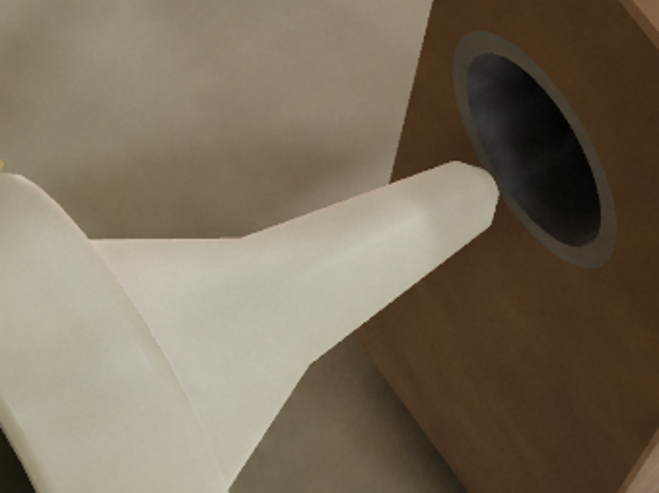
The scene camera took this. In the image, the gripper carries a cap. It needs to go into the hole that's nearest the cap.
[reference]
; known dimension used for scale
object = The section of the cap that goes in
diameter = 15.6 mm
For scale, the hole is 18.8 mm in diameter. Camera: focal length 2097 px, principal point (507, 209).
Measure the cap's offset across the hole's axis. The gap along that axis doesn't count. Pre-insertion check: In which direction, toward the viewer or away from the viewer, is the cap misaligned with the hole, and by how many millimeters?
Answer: Away from the viewer, 3.9 mm
